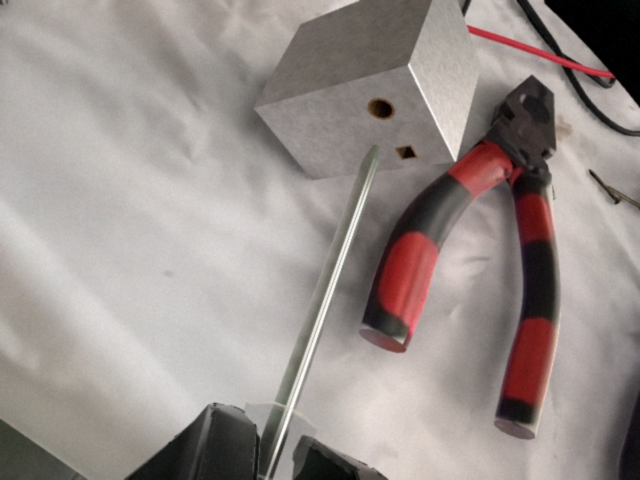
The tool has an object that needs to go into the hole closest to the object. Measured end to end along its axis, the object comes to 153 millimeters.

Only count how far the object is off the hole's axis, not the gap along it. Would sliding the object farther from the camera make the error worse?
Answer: No

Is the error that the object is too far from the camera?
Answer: No

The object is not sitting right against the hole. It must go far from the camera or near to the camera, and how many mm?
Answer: Far from the camera, by 3 mm.

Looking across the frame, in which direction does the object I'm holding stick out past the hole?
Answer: To the right.

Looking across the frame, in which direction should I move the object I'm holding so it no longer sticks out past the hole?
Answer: To the left.
